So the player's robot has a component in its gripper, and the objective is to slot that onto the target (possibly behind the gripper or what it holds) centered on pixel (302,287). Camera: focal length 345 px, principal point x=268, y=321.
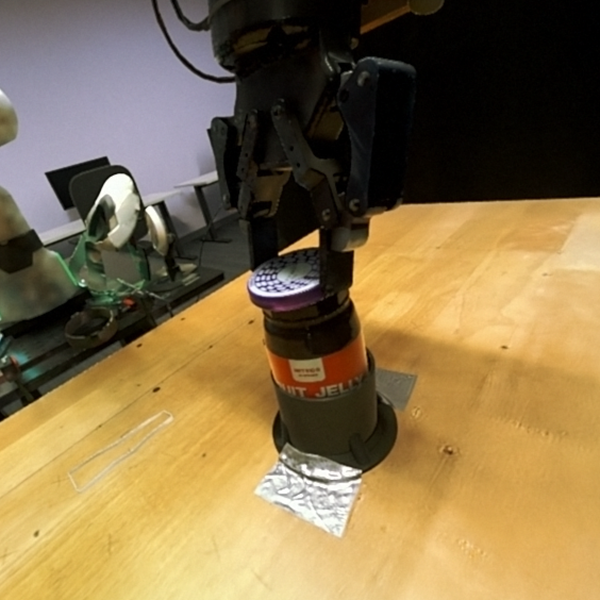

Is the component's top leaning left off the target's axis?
yes
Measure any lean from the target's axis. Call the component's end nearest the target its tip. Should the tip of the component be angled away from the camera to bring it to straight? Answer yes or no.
no
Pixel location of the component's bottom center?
x=297, y=281
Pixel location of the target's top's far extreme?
x=298, y=270
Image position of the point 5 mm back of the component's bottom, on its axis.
x=295, y=275
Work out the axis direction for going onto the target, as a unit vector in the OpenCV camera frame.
[0.24, 0.84, 0.48]
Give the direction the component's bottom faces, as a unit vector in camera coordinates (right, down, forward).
[0.31, 0.79, 0.52]
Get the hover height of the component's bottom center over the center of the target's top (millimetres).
6 mm
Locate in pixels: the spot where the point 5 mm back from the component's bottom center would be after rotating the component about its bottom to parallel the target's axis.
x=295, y=274
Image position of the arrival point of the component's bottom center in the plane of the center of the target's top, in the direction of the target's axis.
x=298, y=289
